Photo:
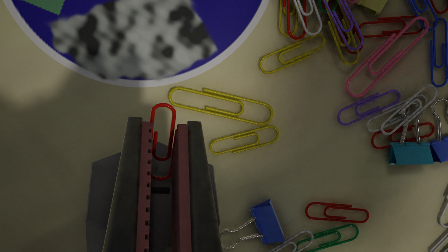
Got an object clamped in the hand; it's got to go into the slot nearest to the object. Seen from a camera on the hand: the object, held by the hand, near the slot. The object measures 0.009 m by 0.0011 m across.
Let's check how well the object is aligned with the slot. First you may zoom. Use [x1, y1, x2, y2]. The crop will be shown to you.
[110, 110, 220, 220]
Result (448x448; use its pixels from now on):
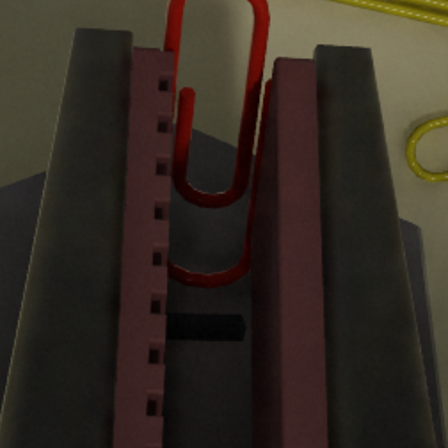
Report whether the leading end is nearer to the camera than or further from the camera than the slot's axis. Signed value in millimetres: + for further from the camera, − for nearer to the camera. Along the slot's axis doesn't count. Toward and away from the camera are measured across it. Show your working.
Leading end at x=198, y=284, slot at x=180, y=326
Gap along the axis ≈ 1.4 mm
Pushed straight in, it lands at x=197, y=296
Its miss has a component of 31.8 px further from the camera
Scale that way ≈ 9.32 px/mm
Offset = 31.8 / 9.32 = 3.4 mm
Answer: 3.4
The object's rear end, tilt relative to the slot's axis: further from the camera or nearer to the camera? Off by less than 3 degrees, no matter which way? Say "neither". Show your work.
If it were straight, the object would be seen about 42° from end-on
It's seen about 41° from end-on
Its rear end leans 42 - 41 = 1° nearer to the camera, so its leading end points further from the camera
Answer: neither
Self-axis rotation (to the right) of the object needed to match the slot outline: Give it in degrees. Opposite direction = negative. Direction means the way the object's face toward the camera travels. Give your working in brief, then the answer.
Across its leading end, its midline runs from x=158, y=280 to x=237, y=289
Matched to the slot, that would run from x=157, y=283 to x=238, y=286
So it's rolled about 7° to the left
Answer: 7
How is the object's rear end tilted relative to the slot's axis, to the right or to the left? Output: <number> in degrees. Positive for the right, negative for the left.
1
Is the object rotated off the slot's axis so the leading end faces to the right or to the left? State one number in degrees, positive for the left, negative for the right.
1
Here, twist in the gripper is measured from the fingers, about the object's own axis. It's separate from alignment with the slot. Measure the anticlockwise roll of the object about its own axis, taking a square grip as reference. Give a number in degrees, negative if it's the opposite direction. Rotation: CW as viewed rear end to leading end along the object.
-6
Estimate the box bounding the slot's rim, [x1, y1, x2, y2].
[112, 312, 246, 341]
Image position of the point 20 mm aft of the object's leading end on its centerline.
x=217, y=110
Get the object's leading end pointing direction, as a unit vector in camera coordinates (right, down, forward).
[-0.16, 0.73, 0.67]
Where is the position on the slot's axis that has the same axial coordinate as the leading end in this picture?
x=181, y=315
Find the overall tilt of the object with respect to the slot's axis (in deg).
1
